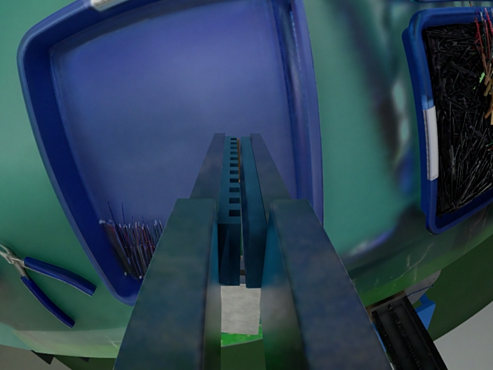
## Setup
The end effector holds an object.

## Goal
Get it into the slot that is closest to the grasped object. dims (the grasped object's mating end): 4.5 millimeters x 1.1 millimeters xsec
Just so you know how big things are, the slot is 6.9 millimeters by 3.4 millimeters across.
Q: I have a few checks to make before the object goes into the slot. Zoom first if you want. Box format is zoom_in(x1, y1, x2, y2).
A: zoom_in(200, 210, 300, 310)
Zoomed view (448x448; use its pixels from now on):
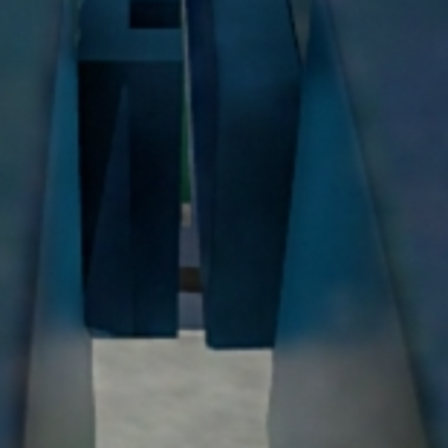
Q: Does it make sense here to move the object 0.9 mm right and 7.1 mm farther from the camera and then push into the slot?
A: No. That move goes the wrong way. Roll the object 9° counterclockwise, as seen from its back end. Shift the object 0.9 mm right and 7.1 mm closer to the camera. Then guide it straight in.
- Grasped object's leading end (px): [168, 222]
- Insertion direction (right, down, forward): [-0.02, 0.90, 0.43]
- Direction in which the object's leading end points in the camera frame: [-0.01, 0.89, 0.45]
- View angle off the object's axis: 46°
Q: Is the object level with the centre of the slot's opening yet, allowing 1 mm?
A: Yes
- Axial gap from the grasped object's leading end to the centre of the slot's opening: 0.7 mm
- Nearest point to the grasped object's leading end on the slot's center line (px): [178, 273]
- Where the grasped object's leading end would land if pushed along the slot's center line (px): [168, 227]
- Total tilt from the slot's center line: 2°
